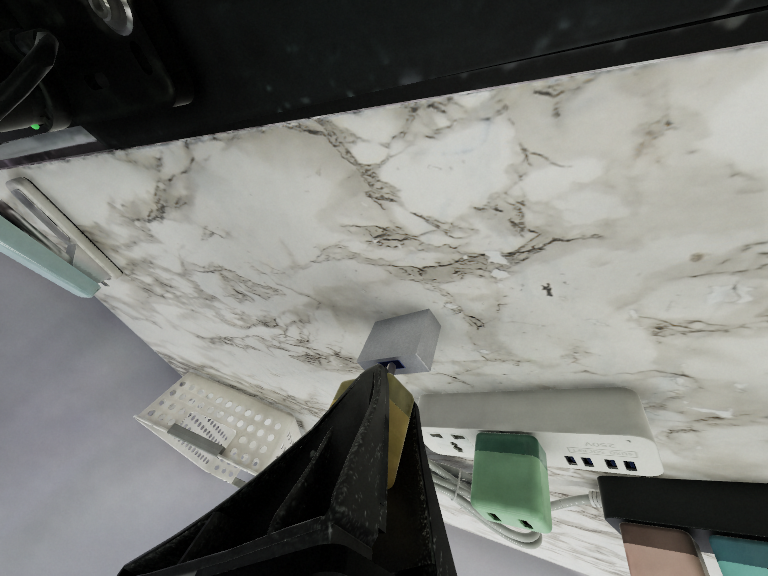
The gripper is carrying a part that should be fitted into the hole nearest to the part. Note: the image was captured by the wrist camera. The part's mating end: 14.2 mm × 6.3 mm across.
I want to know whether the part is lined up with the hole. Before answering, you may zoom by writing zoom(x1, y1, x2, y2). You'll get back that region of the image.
zoom(330, 320, 430, 420)
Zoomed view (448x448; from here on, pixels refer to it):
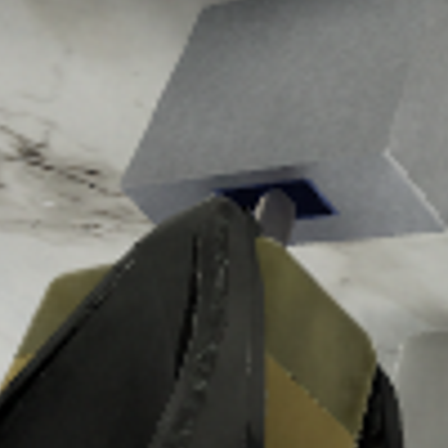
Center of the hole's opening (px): (275, 202)
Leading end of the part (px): (247, 203)
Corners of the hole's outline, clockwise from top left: (217, 191), (305, 180), (334, 214), (247, 223)
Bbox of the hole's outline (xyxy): [217, 180, 334, 223]
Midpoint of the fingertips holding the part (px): (210, 332)
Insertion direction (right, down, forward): [0.32, -0.64, 0.70]
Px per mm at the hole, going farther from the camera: 3.8
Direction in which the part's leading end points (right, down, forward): [0.30, -0.62, 0.73]
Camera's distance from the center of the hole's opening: 18.0 cm
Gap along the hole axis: 2 mm
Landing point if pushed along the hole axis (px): (251, 194)
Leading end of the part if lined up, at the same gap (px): (271, 212)

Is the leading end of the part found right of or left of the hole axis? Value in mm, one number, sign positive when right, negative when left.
-3

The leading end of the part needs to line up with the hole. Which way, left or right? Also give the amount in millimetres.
Right, 3 mm

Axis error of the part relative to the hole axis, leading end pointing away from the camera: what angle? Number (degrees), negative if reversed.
2

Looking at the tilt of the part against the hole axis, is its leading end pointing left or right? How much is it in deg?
Left, 1 degree
